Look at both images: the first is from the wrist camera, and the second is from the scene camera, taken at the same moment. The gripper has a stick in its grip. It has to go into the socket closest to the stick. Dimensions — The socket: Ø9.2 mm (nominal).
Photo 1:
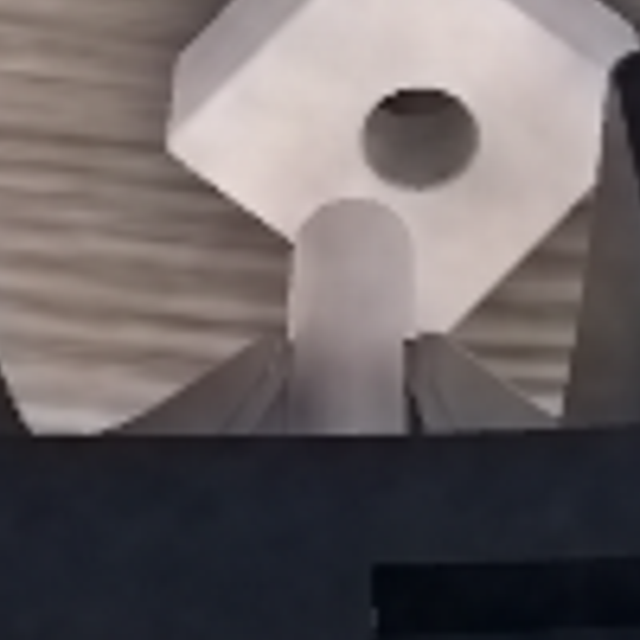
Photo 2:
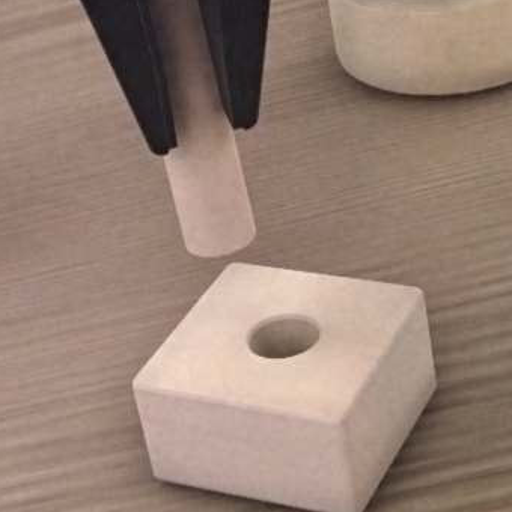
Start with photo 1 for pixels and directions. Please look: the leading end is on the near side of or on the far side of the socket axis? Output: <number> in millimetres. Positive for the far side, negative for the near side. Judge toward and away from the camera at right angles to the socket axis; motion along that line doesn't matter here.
0.0

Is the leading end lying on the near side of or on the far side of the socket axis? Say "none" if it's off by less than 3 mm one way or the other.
none

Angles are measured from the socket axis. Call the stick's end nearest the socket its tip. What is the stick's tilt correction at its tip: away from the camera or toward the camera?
The tip needs 6° toward the camera.

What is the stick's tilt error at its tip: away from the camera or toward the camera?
The tip is off by 6° away from the camera.
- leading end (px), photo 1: [353, 248]
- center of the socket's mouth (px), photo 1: [420, 141]
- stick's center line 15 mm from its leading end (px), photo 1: [352, 337]
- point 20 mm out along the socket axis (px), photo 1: [429, 268]
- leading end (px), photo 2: [221, 240]
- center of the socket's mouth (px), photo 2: [283, 333]
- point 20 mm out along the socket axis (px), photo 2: [258, 205]
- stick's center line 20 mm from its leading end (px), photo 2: [186, 97]
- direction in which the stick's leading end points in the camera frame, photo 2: [0.24, 0.85, 0.46]
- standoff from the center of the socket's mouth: 16.6 mm
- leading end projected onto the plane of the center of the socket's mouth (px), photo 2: [242, 346]
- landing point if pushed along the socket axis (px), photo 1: [352, 144]
